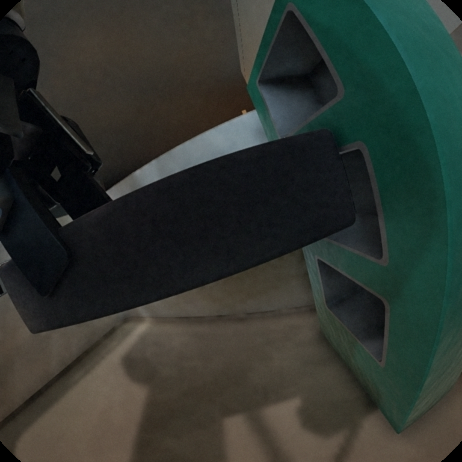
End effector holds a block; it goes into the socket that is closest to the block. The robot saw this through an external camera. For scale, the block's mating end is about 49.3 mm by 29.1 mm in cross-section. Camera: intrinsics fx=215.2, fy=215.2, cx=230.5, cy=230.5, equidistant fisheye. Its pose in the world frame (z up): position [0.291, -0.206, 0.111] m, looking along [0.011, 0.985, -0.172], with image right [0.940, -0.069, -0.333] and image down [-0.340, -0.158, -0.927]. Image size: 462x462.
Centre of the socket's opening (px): [328, 202]
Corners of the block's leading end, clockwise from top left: [279, 151], [334, 125], [360, 223], [297, 207]
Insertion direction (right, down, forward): [0.94, -0.34, 0.01]
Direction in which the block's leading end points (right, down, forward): [0.94, -0.35, 0.02]
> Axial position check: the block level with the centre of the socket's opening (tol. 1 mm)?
Yes
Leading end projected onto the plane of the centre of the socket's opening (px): [313, 177]
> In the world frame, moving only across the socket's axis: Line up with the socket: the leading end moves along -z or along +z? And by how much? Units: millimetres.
-z, 10 mm
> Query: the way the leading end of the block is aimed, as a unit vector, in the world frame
[1.00, 0.01, 0.01]
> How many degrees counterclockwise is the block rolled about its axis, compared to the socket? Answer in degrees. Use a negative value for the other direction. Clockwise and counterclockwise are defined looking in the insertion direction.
-2
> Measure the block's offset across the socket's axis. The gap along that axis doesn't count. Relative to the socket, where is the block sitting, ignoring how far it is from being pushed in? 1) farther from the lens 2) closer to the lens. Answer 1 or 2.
1
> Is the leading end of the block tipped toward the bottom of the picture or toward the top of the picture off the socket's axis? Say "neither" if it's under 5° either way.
neither
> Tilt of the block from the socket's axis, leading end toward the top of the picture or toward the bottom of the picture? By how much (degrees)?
Up, 1°
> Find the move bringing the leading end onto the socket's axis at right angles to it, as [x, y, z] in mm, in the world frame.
[0.0, -6.4, -9.6]
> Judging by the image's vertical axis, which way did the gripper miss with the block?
Up
